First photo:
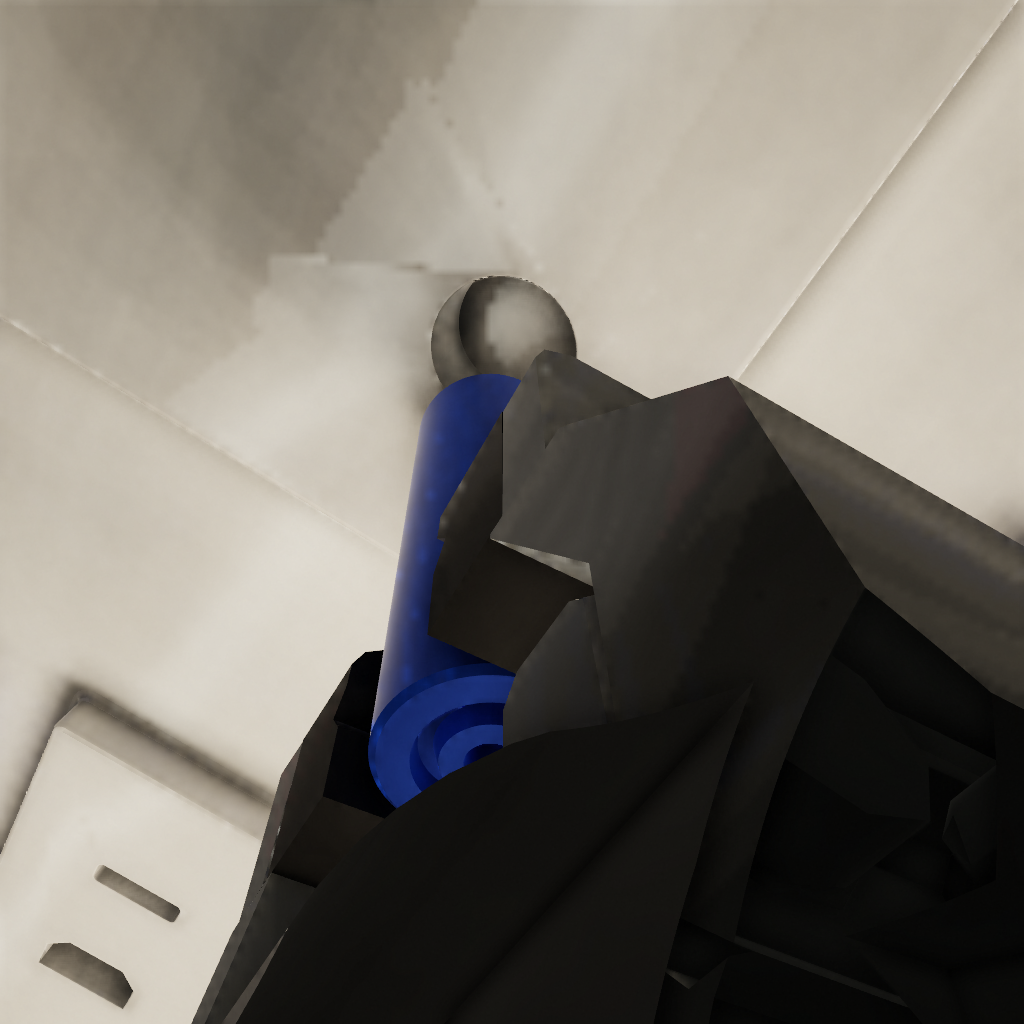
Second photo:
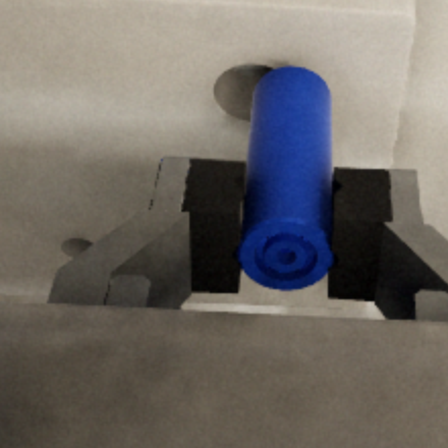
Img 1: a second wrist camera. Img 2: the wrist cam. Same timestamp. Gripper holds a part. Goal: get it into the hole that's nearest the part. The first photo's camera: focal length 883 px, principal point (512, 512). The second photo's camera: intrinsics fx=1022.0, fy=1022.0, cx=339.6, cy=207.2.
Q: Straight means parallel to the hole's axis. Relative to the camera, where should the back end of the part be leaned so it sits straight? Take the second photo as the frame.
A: Away from the camera
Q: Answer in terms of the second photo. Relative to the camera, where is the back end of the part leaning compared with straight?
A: Toward the camera
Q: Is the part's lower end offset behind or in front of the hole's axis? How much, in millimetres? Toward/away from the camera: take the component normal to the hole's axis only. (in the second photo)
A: In front, 4.2 mm
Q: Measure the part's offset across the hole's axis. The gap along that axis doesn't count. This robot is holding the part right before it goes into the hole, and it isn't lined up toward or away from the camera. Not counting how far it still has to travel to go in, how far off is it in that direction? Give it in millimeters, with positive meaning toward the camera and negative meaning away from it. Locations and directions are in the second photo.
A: +4.2 mm
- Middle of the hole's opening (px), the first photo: (502, 351)
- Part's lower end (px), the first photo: (490, 438)
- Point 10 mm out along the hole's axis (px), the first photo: (484, 373)
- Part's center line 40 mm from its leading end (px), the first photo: (490, 670)
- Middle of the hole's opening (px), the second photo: (254, 94)
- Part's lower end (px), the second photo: (292, 99)
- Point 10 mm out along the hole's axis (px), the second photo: (251, 129)
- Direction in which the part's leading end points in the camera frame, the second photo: [-0.01, -0.62, 0.79]
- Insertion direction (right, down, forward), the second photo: [0.00, -0.78, 0.63]
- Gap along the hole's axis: 4.8 mm
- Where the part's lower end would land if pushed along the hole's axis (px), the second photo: (293, 82)
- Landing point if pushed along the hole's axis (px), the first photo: (498, 425)
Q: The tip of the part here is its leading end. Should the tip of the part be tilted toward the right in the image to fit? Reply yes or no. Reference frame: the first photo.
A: yes
